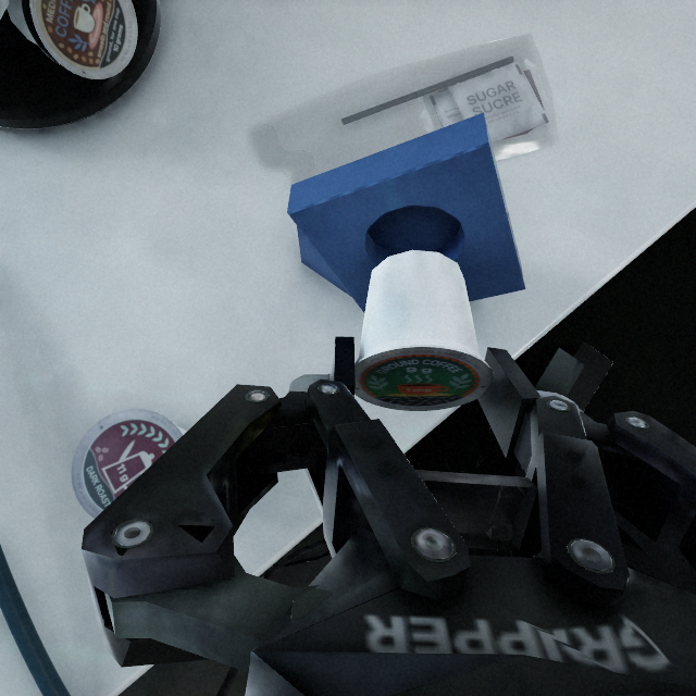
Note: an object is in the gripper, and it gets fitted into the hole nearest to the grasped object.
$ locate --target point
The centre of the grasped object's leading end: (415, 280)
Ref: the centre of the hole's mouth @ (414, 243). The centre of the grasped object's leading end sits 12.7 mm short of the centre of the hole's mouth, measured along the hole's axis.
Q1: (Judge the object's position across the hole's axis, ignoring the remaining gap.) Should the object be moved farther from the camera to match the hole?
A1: No

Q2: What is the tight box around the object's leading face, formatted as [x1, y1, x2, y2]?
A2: [369, 248, 463, 307]

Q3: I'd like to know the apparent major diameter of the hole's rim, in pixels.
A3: 101 px

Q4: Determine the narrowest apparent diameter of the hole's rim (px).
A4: 69 px

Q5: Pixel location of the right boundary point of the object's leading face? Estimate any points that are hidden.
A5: (463, 277)

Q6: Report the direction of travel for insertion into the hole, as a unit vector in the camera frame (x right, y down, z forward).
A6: [0.05, -0.86, 0.50]

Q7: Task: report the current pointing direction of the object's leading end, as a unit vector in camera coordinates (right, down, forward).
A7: [0.05, -0.86, 0.50]

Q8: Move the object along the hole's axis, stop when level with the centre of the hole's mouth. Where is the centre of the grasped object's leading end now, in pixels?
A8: (414, 256)
